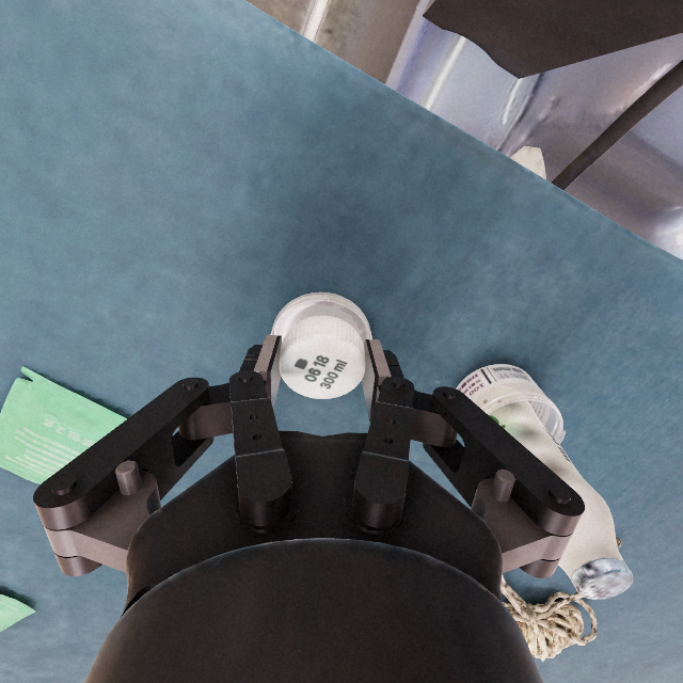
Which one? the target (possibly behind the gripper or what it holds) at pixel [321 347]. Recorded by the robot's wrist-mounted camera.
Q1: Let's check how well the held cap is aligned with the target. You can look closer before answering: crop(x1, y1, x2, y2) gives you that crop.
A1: crop(170, 120, 450, 400)
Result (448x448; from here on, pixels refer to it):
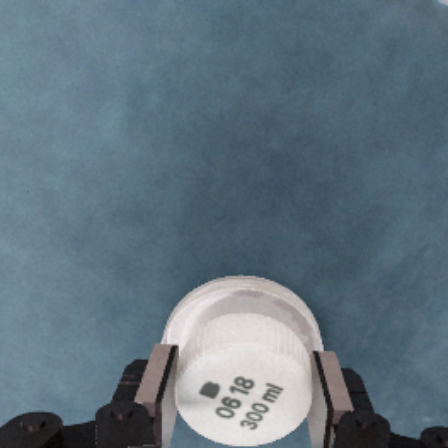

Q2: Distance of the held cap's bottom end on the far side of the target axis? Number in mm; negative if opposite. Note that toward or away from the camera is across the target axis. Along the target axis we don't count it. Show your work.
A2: Leading end at [244, 363], target at [242, 363]
Gap along the axis ≈ 26.7 mm
Pushed straight in, it lands at [245, 325]
Its miss has a component of 37.9 px nearer to the camera
Scale that way ≈ 2.46 px/mm
Offset = 37.9 / 2.46 = 15.4 mm
So: -15.4

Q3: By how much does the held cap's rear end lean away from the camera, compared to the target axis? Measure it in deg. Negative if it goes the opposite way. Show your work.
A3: If it were straight, the held cap would be seen about 30° from end-on
It's seen about 39° from end-on
Its rear end leans 39 - 30 = 9° further from the camera, so its leading end points nearer to the camera
So: 9
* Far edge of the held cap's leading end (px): [243, 408]
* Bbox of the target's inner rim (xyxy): [161, 289, 321, 428]
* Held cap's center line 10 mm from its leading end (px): [244, 384]
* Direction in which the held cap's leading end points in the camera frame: [-0.02, -0.62, 0.79]
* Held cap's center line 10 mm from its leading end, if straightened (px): [244, 380]
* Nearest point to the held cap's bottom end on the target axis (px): [241, 404]
